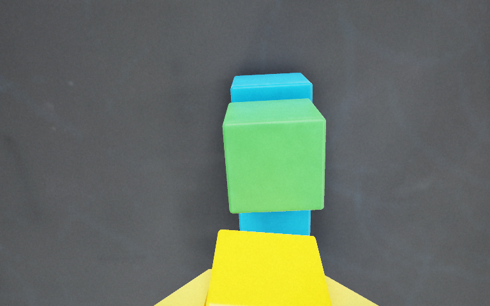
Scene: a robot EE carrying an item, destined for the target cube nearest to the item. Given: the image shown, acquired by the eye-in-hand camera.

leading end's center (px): (262, 268)
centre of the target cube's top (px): (274, 216)
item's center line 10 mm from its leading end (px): (263, 292)
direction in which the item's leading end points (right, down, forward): [0.03, -0.40, 0.92]
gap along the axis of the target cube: 33.6 mm
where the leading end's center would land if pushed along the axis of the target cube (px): (260, 215)
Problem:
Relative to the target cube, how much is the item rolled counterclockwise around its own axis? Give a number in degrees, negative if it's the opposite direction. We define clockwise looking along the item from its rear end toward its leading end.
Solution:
-6.3
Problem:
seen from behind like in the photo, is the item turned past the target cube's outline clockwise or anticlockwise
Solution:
clockwise
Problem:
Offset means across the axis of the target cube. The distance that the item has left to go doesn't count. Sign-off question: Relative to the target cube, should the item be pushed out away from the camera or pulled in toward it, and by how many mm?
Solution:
Out away from the camera, 0.9 mm
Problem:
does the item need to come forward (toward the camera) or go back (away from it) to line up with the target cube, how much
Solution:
back, 0.9 mm
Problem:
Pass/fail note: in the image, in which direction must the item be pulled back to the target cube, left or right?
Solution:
Right
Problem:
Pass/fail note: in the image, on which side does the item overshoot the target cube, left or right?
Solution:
Left
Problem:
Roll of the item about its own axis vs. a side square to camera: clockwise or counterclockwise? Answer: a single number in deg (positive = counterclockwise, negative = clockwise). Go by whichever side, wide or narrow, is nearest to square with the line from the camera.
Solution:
-5.9
